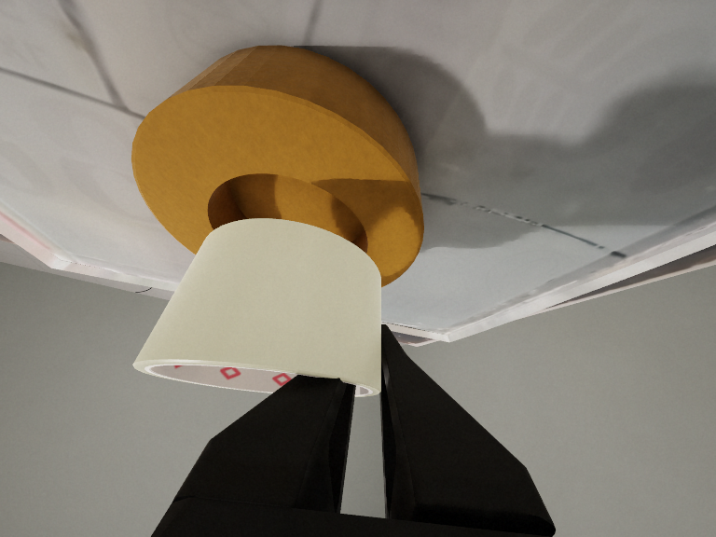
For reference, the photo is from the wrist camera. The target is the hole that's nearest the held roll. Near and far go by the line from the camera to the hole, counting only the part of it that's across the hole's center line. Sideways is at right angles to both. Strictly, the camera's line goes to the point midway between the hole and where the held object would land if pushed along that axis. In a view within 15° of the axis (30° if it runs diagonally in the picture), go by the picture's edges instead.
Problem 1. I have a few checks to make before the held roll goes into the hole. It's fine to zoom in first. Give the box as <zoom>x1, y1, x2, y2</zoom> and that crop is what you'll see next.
<zoom>140, 90, 520, 470</zoom>
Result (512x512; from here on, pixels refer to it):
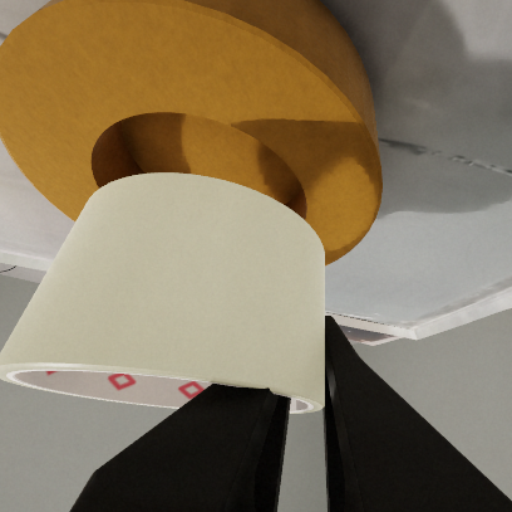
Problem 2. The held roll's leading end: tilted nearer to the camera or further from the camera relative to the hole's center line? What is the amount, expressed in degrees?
Further, 0.4°
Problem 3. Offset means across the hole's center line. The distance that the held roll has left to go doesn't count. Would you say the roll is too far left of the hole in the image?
No
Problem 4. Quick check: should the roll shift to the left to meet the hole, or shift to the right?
It should shift to the left.
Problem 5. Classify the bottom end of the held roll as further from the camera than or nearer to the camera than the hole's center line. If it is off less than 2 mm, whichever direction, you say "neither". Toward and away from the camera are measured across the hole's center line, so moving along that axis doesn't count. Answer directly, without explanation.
Nearer
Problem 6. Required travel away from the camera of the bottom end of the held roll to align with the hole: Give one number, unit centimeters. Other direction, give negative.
0.4
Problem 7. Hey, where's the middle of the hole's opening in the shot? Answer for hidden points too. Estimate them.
[205, 204]
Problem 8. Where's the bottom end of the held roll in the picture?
[211, 255]
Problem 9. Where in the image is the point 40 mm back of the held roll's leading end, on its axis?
[183, 368]
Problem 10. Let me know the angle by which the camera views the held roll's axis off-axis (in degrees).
61.4°
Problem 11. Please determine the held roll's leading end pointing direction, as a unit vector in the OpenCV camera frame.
[0.06, -0.83, 0.55]
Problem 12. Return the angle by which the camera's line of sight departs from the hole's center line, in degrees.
53.3°
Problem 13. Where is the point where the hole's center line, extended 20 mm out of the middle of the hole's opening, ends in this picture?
[192, 244]
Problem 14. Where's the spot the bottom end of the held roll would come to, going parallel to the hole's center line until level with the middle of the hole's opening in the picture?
[224, 204]
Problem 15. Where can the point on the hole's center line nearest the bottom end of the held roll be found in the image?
[189, 254]
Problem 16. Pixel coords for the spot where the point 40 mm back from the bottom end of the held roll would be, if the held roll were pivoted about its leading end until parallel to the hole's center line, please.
[182, 368]
